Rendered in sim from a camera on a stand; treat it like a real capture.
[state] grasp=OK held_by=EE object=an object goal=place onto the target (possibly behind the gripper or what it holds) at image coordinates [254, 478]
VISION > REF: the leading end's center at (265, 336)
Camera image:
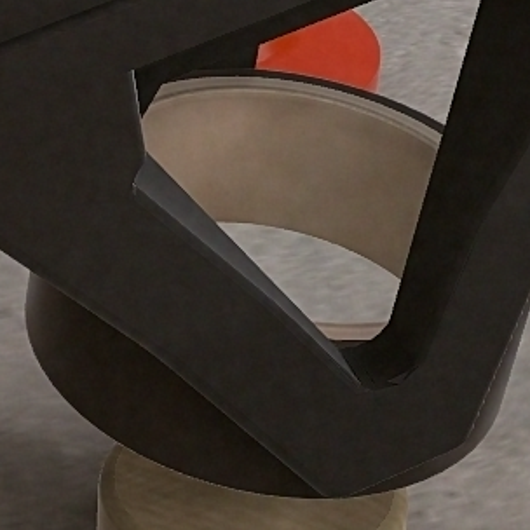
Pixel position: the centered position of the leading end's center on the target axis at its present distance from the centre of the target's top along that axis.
(264, 337)

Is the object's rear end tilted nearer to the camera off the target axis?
yes

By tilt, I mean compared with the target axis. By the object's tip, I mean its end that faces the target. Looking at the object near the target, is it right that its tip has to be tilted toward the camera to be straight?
Yes

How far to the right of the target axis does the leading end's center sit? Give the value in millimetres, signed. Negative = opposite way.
0.1

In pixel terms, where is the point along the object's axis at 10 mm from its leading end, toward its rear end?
(283, 255)

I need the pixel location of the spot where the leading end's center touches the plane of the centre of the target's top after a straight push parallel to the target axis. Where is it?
(255, 476)

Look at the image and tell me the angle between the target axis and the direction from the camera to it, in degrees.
56 degrees

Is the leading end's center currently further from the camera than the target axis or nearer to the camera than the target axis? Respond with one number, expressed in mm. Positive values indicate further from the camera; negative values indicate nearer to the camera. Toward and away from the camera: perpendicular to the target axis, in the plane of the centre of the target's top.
0.3

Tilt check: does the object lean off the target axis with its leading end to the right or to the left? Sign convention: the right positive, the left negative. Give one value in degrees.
-7

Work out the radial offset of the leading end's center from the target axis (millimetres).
0.3 mm
